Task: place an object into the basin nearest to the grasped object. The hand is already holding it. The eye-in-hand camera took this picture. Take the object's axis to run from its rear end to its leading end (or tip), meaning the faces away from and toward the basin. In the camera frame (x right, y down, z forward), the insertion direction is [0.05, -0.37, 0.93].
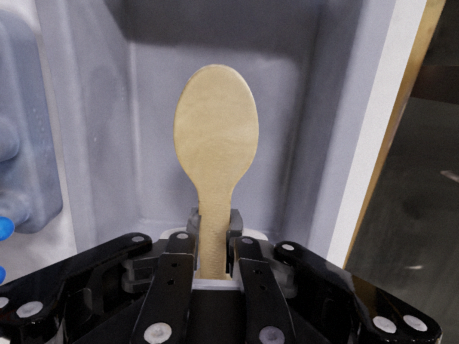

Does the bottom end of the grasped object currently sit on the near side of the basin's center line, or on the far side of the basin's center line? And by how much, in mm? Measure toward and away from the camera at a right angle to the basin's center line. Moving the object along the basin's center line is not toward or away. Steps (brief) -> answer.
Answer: Leading end at [217, 206], basin at [203, 149]
Gap along the axis ≈ 20.2 mm
Pushed straight in, it lands at [220, 191]
Its miss has a component of 35.2 px to the far side
Scale that way ≈ 1.43 px/mm
Offset = 35.2 / 1.43 = 24.6 mm
=> 24.6 mm to the far side

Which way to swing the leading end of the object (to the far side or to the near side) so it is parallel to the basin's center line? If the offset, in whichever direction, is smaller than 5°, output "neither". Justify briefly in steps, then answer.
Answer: Leading end at [217, 206]
10 mm back along its center line: [217, 218]
If it were straight, that would be at [216, 215]
The difference has a component of 2.5 px to the far side
At about 1.54 px/mm, that's 2.5 / 1.54 = 1.6 mm
Its rear end leans asin(1.6 / 10) = 9° that way, so its leading end points to the near side
=> far side

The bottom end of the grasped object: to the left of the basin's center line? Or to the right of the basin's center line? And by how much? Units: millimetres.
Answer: 18.3 mm right

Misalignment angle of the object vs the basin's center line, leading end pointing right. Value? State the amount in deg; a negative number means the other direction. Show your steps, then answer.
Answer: Leading end at [217, 206]
10 mm back along its center line: [217, 218]
If it were straight, that would be at [216, 215]
The difference has a component of 1.9 px right
At about 1.78 px/mm, that's 1.9 / 1.78 = 1.1 mm
Its rear end leans asin(1.1 / 10) = 6° that way, so its leading end points left
=> -6

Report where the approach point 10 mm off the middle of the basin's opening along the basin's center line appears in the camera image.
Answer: [200, 154]

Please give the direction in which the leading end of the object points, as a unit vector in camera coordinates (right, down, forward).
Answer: [-0.01, -0.54, 0.84]

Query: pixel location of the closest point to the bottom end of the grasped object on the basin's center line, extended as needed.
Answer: [198, 160]
